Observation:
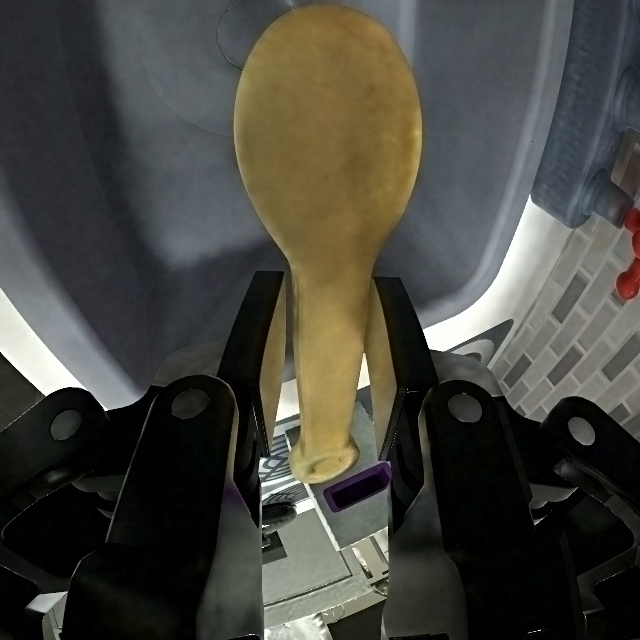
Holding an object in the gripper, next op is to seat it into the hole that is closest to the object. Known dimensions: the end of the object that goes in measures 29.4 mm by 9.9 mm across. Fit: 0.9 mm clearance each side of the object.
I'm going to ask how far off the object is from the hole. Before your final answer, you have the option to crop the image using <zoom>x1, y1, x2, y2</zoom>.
<zoom>120, 250, 430, 560</zoom>
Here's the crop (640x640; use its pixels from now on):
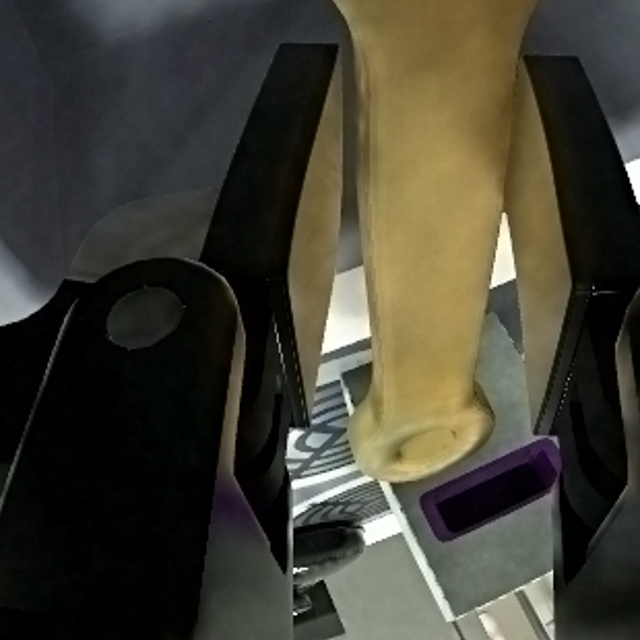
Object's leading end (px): (419, 462)
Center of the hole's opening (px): (497, 488)
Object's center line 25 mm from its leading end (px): (422, 401)
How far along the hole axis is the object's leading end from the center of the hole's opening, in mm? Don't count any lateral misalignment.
Hard to tell when looking along the axis: probably 13 to 31 mm. A side view would settle it.
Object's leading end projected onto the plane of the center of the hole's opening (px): (418, 483)
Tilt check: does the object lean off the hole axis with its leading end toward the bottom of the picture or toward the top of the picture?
Down
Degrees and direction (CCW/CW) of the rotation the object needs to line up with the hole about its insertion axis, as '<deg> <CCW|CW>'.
7 CCW
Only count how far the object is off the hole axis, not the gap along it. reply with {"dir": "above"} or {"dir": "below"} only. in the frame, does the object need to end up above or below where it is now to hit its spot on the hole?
{"dir": "below"}
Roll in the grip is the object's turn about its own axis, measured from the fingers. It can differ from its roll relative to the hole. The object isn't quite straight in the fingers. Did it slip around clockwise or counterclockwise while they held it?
It slipped around counterclockwise, 18 degrees.
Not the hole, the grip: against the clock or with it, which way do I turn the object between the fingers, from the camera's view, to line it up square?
with
